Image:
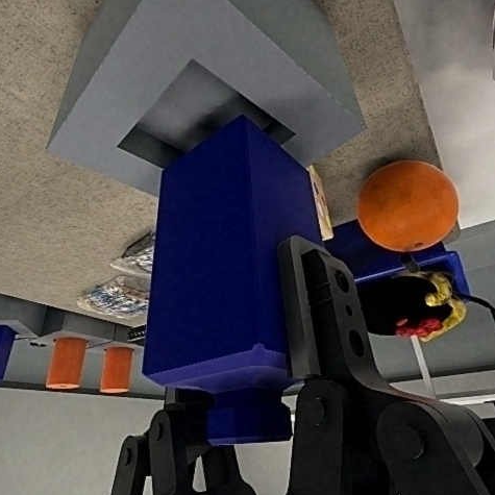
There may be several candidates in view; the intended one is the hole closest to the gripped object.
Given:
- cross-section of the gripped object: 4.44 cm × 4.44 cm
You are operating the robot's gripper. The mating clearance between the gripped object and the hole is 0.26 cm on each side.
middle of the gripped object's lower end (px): (236, 171)
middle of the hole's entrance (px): (206, 140)
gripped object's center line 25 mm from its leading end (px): (239, 221)
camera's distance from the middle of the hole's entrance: 14.0 cm
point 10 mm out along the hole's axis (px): (206, 159)

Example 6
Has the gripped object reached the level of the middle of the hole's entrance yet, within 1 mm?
no
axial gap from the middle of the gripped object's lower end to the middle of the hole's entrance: 3.7 mm
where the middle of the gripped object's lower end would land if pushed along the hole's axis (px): (236, 164)
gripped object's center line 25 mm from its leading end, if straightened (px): (240, 222)

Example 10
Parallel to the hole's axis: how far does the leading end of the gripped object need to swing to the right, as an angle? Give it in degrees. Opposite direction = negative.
0

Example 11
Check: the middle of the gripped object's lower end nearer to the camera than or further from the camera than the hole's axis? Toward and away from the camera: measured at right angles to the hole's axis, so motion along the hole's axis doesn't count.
further

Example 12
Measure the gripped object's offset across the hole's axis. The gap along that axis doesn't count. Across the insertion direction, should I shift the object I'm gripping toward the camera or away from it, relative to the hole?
I should shift it toward the camera.

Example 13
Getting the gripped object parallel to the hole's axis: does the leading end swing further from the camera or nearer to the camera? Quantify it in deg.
0°

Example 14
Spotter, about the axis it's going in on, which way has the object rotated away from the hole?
Clockwise

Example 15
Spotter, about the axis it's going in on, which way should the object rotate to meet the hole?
Counterclockwise

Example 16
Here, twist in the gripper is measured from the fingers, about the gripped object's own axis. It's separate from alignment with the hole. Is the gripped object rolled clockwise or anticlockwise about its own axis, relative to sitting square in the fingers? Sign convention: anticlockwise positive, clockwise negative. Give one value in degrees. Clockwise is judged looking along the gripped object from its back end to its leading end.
-6
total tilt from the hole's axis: 1°
